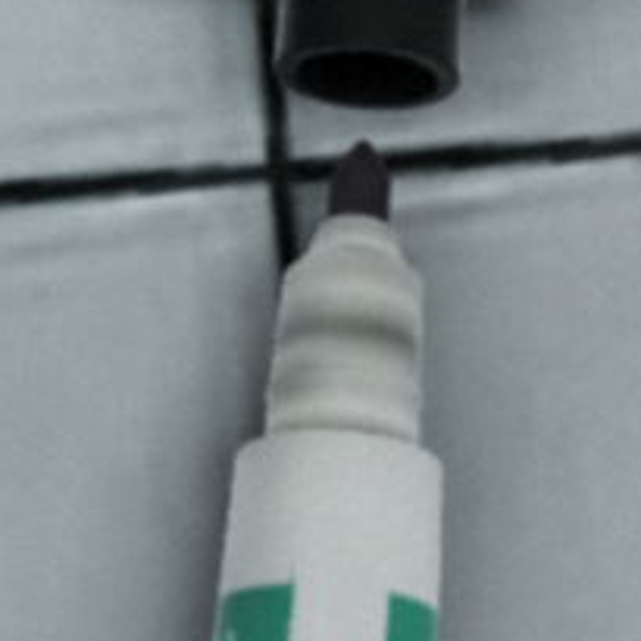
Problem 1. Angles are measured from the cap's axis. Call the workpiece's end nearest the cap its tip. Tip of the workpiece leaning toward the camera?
No

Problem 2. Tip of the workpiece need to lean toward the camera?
Yes

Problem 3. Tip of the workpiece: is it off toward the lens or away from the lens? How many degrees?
Away from the lens, 10°
